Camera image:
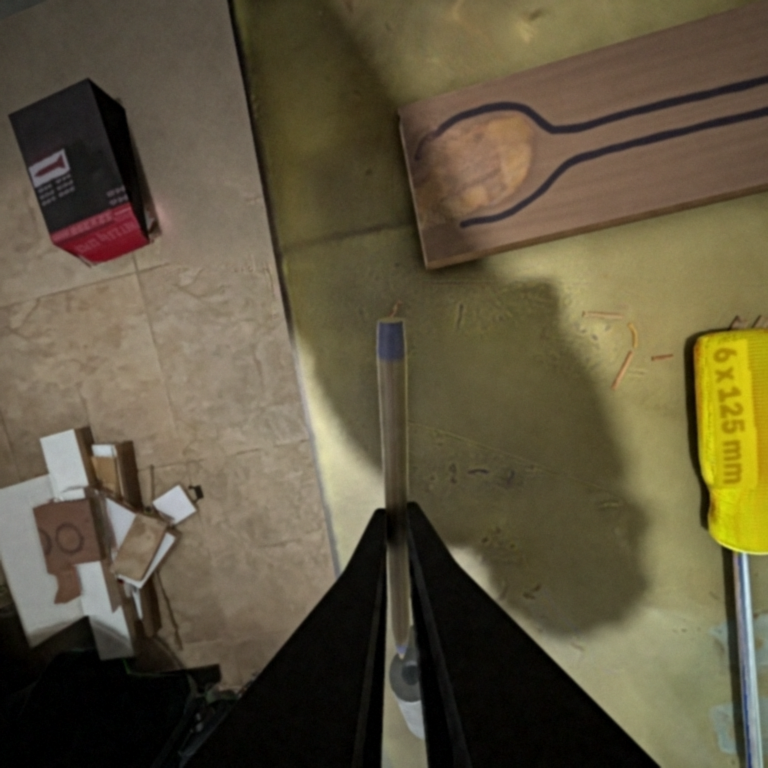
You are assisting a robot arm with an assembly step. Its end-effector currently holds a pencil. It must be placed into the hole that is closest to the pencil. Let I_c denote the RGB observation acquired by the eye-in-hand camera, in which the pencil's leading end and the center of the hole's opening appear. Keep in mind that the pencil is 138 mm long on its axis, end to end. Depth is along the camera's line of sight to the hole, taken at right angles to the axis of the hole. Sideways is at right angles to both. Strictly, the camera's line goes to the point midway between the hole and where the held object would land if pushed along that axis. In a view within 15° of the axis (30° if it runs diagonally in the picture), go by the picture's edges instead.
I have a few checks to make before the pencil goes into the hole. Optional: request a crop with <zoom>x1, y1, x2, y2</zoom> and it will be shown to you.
<zoom>350, 620, 450, 720</zoom>
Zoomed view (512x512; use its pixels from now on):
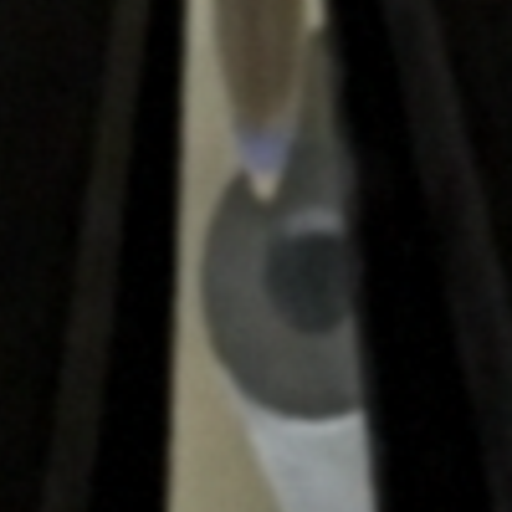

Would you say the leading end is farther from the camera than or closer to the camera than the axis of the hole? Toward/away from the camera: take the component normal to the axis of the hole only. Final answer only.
Farther

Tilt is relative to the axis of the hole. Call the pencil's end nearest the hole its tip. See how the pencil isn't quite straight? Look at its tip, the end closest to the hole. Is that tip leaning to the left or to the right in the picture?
Left

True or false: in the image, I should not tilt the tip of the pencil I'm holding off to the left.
True

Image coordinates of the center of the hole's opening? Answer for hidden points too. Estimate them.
(313, 269)

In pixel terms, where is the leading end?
(265, 186)

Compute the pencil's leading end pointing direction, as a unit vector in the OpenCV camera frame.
[0.04, 0.91, 0.41]

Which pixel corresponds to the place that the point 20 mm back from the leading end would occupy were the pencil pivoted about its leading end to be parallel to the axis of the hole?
(216, 54)

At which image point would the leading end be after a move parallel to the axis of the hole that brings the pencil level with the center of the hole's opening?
(274, 212)
